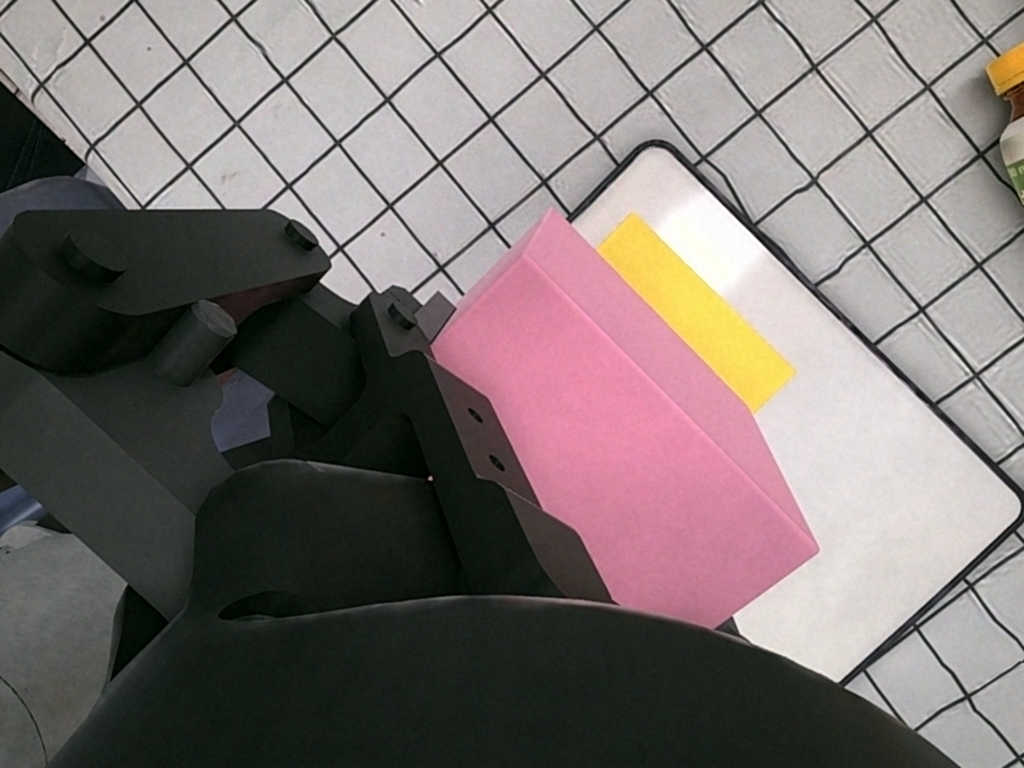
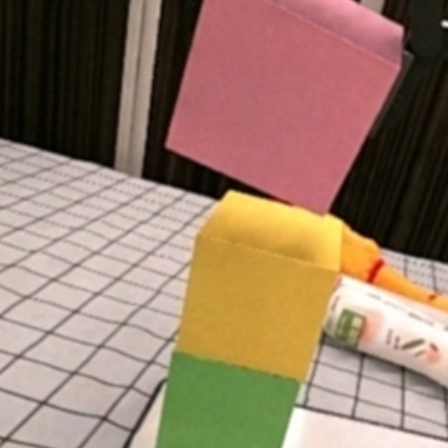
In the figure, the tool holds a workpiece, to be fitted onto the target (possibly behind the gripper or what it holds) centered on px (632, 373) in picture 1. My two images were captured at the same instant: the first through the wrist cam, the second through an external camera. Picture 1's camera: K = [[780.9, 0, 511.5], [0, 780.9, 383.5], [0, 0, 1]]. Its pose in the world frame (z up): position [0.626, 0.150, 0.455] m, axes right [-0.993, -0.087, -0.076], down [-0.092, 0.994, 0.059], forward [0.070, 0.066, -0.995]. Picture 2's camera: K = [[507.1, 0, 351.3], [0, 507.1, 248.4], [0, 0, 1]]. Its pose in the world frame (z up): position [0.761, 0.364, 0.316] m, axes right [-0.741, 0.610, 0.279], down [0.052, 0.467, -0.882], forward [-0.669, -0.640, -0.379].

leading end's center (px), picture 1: (551, 402)
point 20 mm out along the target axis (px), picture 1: (638, 376)
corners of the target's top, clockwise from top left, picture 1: (633, 208), (800, 372), (632, 534), (470, 374)
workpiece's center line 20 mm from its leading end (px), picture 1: (545, 432)
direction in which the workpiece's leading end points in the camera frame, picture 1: [0.11, -0.32, 0.94]
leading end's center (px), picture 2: (266, 150)
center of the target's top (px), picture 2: (278, 225)
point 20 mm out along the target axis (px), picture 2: (287, 191)
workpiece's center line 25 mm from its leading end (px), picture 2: (284, 102)
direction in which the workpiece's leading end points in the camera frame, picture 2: [-0.42, 0.72, 0.55]
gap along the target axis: 44 mm
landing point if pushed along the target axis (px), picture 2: (247, 233)
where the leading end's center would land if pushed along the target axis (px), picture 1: (554, 390)
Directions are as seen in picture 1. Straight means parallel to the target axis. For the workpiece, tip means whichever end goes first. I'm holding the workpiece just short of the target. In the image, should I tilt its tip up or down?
Down
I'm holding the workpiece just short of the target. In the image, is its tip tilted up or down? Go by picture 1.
Up
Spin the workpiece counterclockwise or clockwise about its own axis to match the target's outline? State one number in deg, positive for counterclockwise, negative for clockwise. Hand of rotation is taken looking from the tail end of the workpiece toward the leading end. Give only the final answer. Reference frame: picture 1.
1
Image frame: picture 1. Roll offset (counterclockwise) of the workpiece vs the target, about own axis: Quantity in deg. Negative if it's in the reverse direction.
-1
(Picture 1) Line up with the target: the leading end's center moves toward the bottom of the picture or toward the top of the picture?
up
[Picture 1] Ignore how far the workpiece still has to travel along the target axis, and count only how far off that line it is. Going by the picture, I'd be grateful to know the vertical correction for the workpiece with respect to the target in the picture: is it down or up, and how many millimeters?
Up, 6 mm
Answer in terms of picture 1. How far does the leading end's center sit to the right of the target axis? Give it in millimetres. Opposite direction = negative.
-24
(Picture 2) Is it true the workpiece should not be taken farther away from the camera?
No
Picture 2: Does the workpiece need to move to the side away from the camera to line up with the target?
Yes
